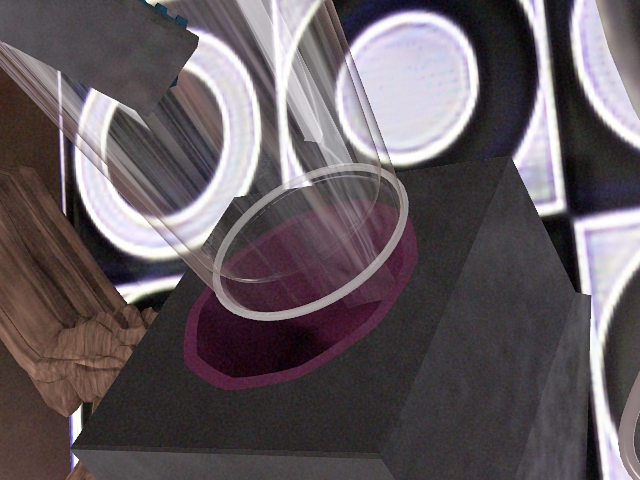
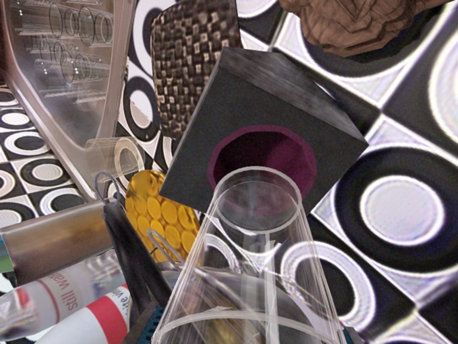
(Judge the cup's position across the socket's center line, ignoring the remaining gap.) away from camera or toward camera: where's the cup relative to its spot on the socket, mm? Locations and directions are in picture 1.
toward camera, 6.1 mm
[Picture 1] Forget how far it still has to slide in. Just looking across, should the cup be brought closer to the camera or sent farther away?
farther away
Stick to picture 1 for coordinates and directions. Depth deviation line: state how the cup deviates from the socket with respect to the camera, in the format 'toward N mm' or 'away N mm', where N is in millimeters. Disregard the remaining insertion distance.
toward 6.1 mm
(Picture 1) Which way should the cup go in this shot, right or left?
It should go left.
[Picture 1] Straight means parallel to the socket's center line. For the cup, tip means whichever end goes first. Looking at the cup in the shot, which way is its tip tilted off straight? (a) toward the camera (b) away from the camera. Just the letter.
b
